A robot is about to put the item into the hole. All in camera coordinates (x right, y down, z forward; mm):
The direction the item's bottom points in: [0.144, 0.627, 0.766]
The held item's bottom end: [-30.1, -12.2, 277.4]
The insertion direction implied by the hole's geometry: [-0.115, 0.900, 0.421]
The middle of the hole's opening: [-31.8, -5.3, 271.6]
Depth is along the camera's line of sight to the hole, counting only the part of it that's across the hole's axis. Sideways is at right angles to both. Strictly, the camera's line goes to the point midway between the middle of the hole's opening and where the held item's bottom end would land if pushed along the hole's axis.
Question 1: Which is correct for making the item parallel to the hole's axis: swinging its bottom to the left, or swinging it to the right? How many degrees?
16 deg left
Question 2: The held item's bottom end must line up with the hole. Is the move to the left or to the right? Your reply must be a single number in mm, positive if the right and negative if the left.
-2
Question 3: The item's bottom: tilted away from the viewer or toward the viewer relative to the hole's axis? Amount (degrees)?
25 deg away
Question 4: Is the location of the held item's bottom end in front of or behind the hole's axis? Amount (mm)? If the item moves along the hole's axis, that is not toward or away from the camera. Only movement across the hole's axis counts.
8 mm behind
